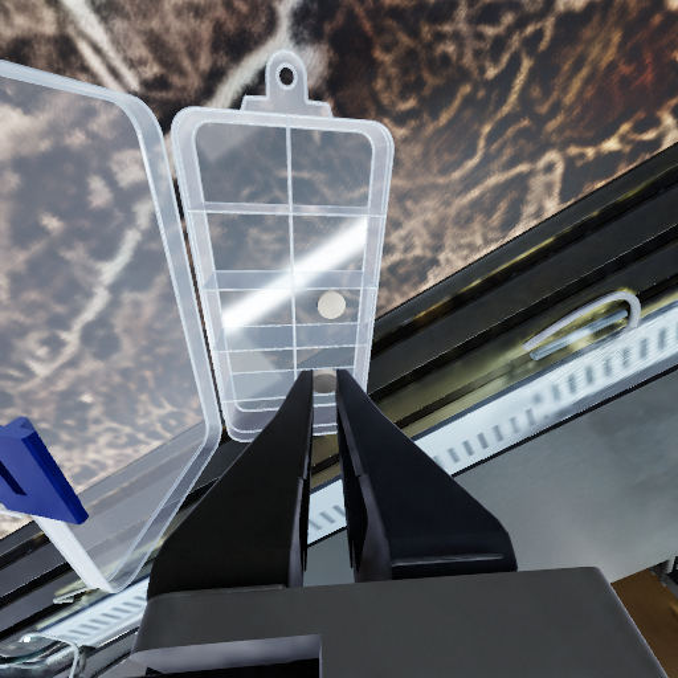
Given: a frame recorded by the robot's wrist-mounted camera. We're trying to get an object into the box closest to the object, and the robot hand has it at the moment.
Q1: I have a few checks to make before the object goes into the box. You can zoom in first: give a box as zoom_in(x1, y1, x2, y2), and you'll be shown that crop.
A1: zoom_in(220, 300, 390, 470)
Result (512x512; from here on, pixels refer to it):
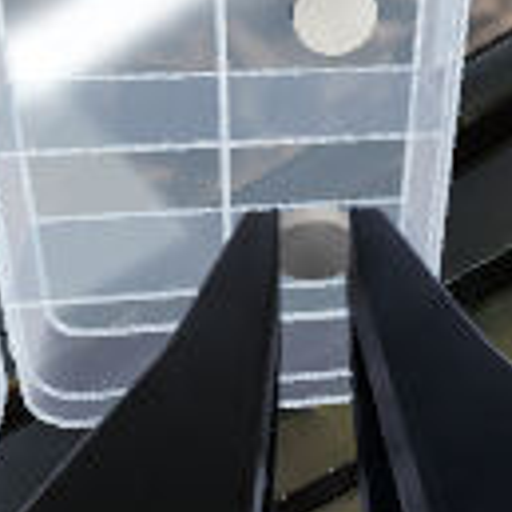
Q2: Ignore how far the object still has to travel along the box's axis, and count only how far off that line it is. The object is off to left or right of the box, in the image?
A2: Left
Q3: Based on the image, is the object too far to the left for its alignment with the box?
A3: Yes
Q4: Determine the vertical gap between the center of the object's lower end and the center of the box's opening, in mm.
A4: 6.2 mm
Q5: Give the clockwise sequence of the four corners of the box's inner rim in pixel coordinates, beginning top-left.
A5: (228, 146), (449, 135), (433, 272), (233, 287)
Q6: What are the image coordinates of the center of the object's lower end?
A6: (313, 229)
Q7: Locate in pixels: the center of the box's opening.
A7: (338, 213)
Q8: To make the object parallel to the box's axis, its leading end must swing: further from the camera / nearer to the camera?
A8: further
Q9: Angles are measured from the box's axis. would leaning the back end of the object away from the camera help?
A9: no
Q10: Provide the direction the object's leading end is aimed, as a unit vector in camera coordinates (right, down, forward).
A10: [-0.08, -0.67, 0.73]
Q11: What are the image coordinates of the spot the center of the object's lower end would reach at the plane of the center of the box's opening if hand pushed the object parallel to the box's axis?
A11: (307, 202)
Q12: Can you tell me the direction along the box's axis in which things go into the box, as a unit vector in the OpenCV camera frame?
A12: [-0.16, -0.50, 0.85]
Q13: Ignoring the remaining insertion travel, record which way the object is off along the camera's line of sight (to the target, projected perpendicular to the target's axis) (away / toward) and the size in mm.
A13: Toward, 3.1 mm
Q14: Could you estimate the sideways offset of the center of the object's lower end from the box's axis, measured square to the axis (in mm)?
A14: 4.9 mm
